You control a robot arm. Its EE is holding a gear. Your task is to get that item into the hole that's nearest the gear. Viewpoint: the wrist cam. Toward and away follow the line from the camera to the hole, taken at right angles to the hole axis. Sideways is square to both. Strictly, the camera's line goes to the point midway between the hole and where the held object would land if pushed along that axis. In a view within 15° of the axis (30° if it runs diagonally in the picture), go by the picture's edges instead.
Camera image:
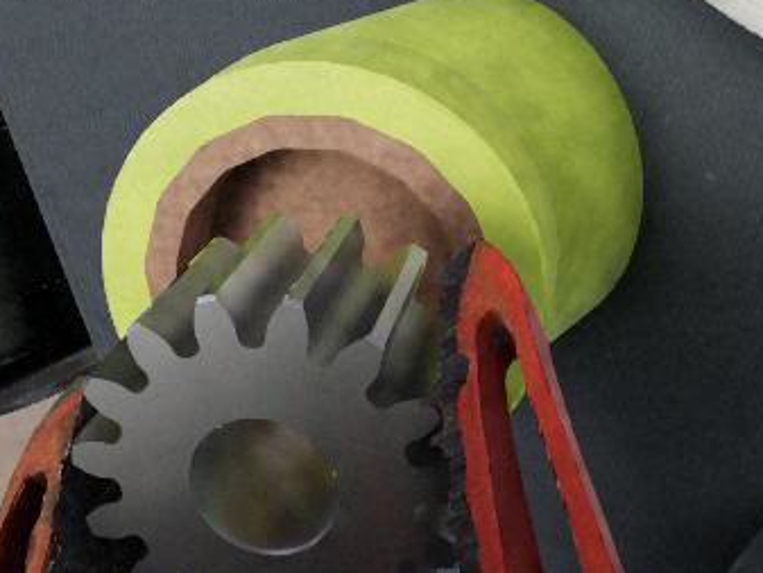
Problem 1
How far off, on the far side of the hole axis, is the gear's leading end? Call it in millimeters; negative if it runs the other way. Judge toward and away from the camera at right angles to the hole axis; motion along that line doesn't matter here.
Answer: -6.2
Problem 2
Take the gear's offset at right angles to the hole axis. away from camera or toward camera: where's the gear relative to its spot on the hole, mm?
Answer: toward camera, 6.2 mm
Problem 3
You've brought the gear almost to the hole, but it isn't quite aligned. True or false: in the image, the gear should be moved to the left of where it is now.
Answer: True
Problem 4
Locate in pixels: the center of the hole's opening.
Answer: (316, 289)
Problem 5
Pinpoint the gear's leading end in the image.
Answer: (323, 375)
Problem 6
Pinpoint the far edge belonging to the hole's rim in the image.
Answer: (251, 398)
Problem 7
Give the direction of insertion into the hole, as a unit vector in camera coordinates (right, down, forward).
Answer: [0.21, -0.32, 0.92]
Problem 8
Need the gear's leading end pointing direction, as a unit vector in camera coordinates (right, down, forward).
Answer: [0.20, -0.32, 0.93]
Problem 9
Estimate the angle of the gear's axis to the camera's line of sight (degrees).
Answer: 30.5
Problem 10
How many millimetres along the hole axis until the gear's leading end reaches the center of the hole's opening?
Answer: 30.0 mm
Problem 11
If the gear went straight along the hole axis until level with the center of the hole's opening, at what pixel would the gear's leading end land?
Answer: (375, 281)
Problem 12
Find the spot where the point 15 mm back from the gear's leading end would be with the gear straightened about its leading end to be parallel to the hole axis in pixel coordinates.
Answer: (289, 437)
